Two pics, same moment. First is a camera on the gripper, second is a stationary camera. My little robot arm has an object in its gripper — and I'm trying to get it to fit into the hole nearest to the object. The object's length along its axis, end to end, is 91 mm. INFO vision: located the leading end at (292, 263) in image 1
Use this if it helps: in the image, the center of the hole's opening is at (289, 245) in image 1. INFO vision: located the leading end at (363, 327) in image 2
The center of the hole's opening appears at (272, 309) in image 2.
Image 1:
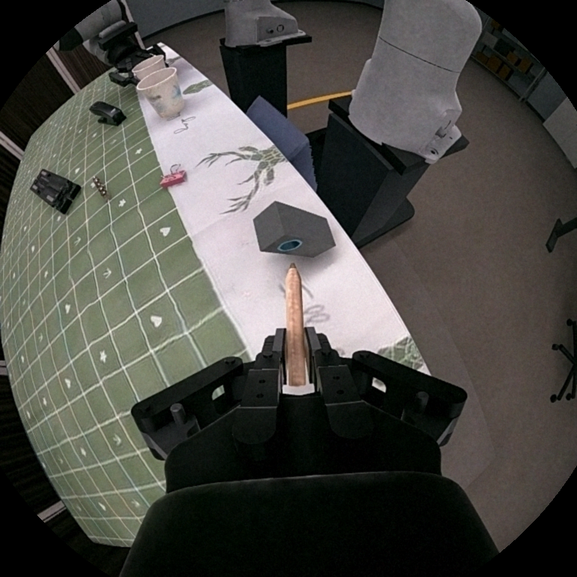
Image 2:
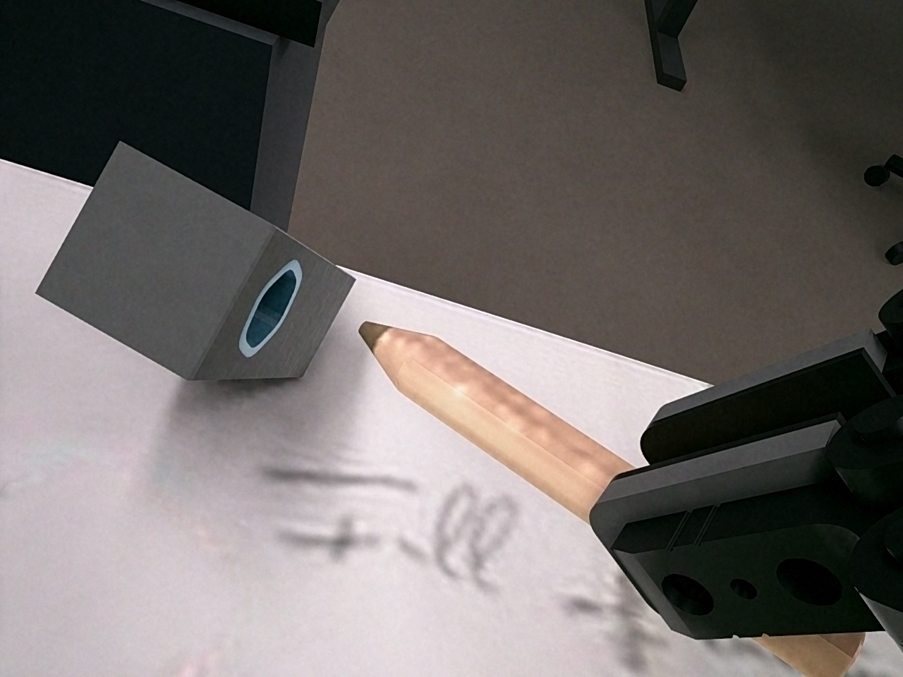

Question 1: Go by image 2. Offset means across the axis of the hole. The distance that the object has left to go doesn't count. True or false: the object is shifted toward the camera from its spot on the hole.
True

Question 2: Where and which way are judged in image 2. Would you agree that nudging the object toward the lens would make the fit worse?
Yes

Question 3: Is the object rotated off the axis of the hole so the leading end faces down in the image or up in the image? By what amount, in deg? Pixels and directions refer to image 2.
Up, 5.0°

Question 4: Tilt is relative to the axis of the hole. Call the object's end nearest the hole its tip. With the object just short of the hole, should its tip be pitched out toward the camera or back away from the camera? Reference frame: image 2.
Out toward the camera

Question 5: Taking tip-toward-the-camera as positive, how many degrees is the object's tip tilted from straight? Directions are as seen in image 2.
-13.1 degrees

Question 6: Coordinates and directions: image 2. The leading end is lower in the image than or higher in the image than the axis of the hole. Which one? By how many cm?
Higher, 0.53 cm

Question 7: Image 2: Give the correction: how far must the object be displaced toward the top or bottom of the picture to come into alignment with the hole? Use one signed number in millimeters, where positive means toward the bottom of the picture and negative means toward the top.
+5.3 mm
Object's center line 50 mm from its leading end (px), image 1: (295, 328)
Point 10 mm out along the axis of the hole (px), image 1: (292, 256)
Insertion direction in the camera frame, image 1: [-0.25, -0.95, 0.20]
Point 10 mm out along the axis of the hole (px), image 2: (316, 333)
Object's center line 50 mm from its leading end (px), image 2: (601, 488)
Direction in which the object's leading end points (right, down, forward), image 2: [-0.80, -0.52, 0.30]
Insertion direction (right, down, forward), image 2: [-0.87, -0.48, 0.08]
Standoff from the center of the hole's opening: 1.94 cm
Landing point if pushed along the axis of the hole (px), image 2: (271, 276)
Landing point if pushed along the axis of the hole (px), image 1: (286, 241)

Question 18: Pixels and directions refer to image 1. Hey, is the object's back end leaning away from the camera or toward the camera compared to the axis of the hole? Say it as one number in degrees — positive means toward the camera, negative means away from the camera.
7.7

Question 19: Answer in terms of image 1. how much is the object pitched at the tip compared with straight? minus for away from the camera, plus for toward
-7.7°

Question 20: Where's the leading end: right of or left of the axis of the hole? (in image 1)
Left

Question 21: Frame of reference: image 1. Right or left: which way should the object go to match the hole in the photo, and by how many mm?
Right, 1.7 mm
